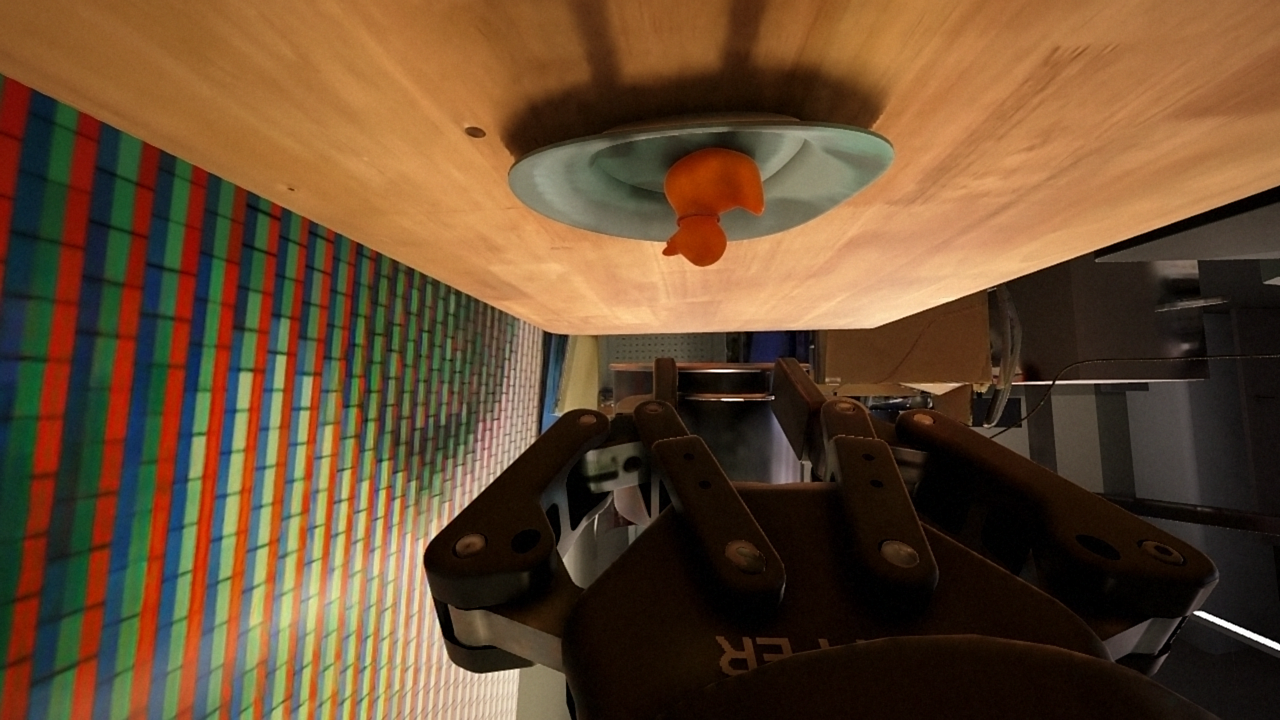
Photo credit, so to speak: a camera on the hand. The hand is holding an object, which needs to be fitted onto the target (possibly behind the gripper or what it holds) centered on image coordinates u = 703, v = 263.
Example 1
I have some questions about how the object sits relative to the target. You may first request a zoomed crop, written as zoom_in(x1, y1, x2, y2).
zoom_in(560, 170, 910, 520)
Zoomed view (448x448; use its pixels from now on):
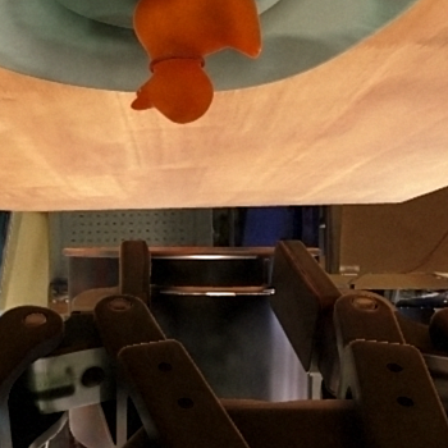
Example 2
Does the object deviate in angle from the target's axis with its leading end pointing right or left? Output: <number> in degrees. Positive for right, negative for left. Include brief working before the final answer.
Leading end at (186, 248)
30 mm back along its center line: (187, 326)
If it were straight, that would be at (188, 327)
The difference has a component of 1.4 px left
At about 2.66 px/mm, that's 1.4 / 2.66 = 0.5 mm
Its back end leans asin(0.5 / 30) = 1° that way, so its leading end points right
Answer: 1
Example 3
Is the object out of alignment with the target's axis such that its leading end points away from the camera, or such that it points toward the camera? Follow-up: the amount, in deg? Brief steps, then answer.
If it were straight, the object would be seen about 86° from end-on
It's seen about 91° from end-on
Its back end leans 91 - 86 = 5° away from the camera, so its leading end points toward the camera
Answer: Toward, 5°
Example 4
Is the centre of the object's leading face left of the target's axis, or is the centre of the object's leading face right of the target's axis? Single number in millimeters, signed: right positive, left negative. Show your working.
Leading end at (186, 248), target at (183, 119)
Gap along the axis ≈ 49.6 mm
Pushed straight on, it lands at (184, 120)
Its miss has a component of 0.4 px right
Scale that way ≈ 2.61 px/mm
Offset = 0.4 / 2.61 = 0.2 mm
Answer: 0.2
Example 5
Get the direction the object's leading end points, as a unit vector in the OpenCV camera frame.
[-0.01, -1.00, 0.00]
